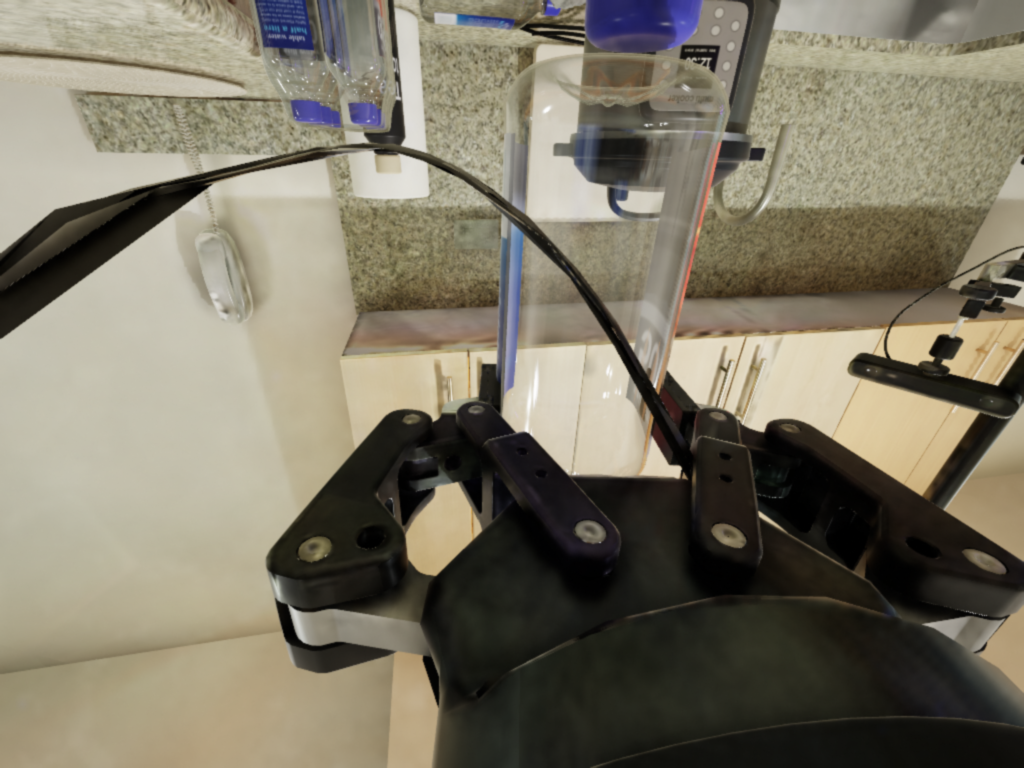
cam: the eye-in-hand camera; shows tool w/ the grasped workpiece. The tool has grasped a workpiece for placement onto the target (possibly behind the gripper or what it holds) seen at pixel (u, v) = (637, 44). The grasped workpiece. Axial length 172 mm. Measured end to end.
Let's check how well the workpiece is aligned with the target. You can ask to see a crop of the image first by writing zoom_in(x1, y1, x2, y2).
zoom_in(410, 0, 810, 400)
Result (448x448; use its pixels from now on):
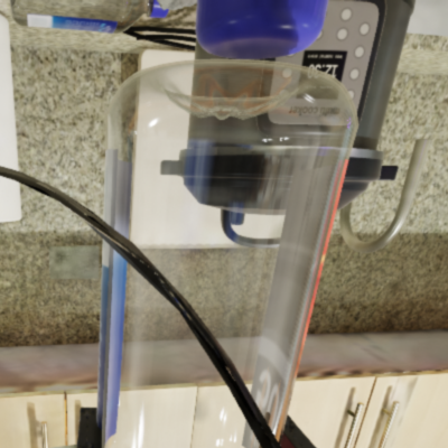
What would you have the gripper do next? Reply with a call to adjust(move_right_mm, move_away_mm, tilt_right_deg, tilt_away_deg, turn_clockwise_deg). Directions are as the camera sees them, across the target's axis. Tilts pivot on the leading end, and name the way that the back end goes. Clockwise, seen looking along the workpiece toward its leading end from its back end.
adjust(5.7, -0.6, 1, 3, 0)
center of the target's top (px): (255, 49)
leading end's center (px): (228, 82)
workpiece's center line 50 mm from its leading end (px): (202, 279)
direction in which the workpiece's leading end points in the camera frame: [0.05, -0.89, -0.45]
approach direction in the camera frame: [0.02, -0.87, -0.48]
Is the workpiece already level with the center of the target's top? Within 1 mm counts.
no
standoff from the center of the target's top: 6.4 mm
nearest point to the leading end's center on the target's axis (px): (250, 81)
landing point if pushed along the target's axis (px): (232, 51)
